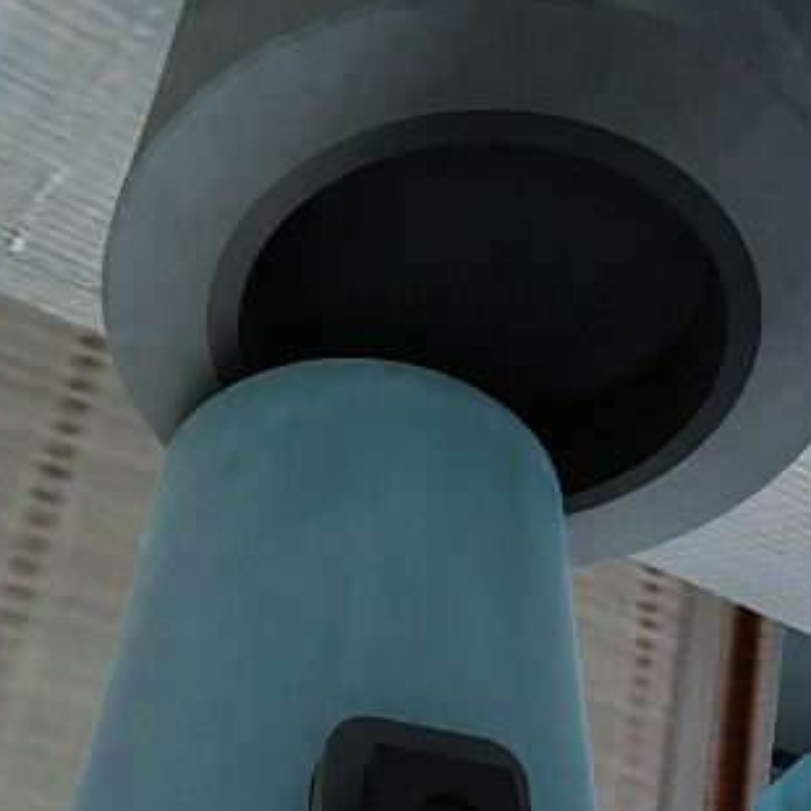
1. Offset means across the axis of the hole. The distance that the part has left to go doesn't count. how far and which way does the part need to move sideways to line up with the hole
18.3 mm right
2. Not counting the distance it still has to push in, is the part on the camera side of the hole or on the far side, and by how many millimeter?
On the far side, 33.1 mm.
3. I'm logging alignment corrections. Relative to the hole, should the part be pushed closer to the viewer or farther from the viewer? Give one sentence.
It should be pushed closer to the viewer.
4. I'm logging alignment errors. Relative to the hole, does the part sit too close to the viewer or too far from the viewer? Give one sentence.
It sits too far from the viewer.
